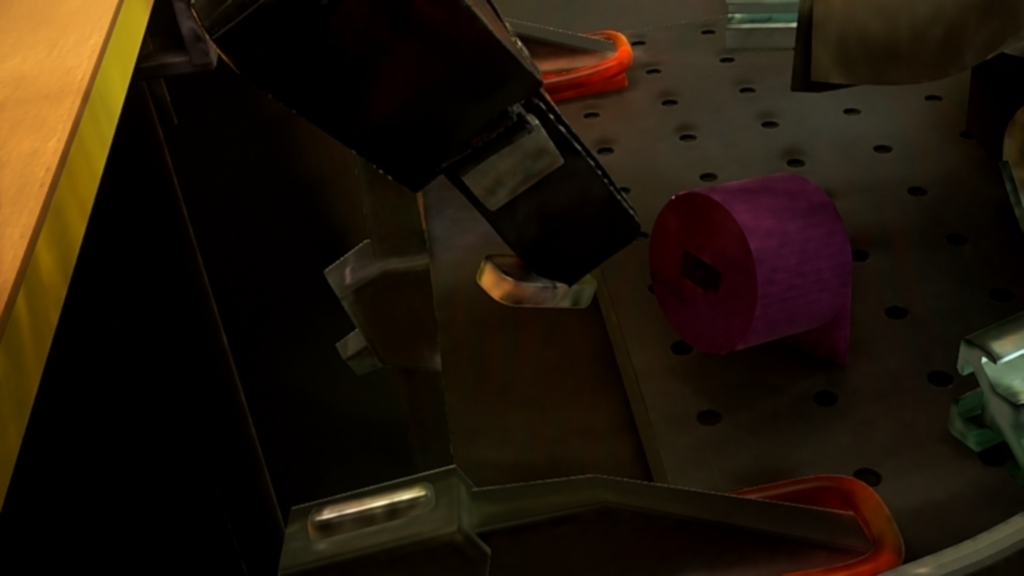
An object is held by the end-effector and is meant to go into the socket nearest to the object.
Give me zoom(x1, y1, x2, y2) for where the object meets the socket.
zoom(520, 150, 900, 530)
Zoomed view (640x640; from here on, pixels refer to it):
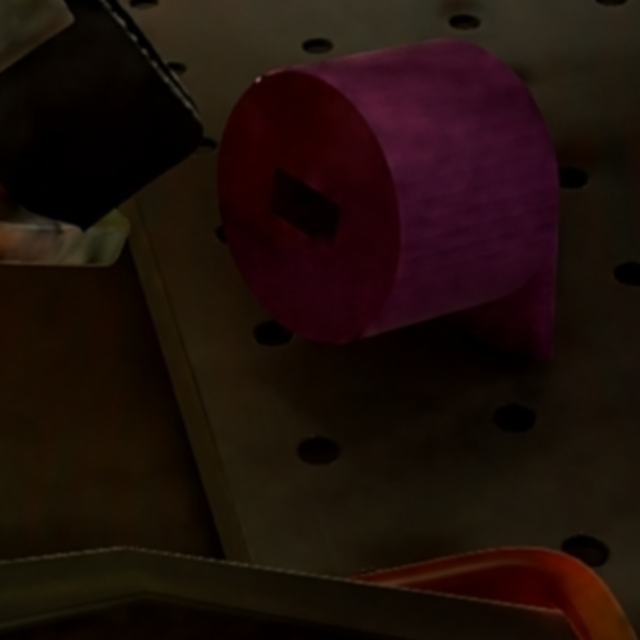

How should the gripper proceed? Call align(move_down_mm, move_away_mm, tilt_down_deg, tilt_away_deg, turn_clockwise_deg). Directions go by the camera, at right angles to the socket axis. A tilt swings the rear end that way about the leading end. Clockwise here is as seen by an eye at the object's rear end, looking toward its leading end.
align(3.5, -3.9, 11, 13, -7)

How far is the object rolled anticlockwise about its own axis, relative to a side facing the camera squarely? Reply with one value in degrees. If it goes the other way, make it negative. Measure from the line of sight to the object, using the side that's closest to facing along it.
-30
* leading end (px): [106, 224]
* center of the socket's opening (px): [303, 207]
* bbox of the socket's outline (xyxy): [268, 164, 340, 251]
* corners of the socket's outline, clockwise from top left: [275, 164], [340, 206], [332, 251], [268, 209]
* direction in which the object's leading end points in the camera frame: [0.74, 0.03, 0.68]
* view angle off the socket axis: 51°
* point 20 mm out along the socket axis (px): [178, 237]
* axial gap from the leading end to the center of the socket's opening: 27.2 mm
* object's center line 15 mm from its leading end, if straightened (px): [2, 248]
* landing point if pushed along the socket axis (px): [278, 185]
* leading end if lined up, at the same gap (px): [130, 249]
